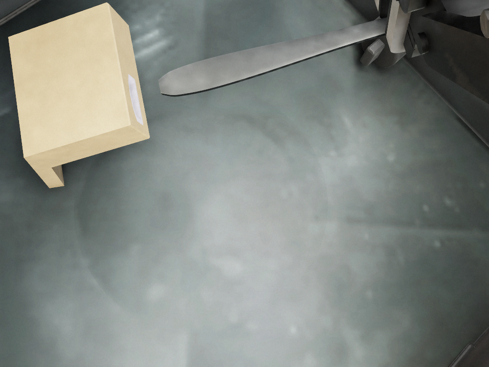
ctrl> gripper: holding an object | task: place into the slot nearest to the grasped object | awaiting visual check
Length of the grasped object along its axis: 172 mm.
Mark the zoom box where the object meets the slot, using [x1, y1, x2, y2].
[50, 30, 240, 220]
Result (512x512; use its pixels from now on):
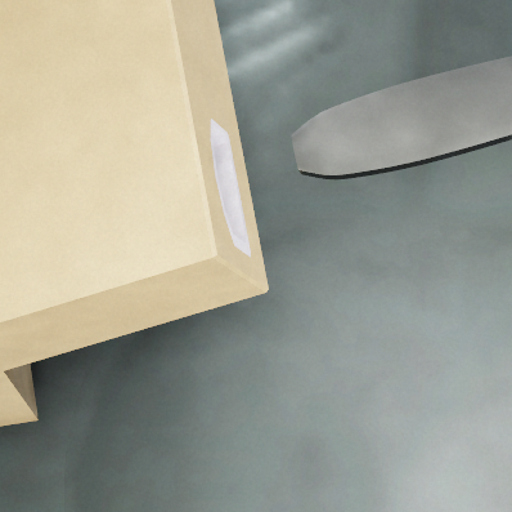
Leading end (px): (295, 153)
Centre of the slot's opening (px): (227, 185)
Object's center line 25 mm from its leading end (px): (483, 103)
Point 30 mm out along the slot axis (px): (440, 118)
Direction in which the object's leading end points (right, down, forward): [-0.97, 0.24, 0.09]
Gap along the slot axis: 11.4 mm
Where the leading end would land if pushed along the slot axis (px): (214, 179)
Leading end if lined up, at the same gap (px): (307, 160)
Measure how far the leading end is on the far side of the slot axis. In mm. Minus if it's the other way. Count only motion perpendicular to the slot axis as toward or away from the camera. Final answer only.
-4.2
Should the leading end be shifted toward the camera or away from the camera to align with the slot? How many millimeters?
Away, 4.2 mm
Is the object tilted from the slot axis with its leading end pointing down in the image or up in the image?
Up
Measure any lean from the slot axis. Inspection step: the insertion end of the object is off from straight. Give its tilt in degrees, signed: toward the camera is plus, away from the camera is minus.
4°
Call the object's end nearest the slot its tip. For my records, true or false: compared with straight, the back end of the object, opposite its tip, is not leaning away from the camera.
False
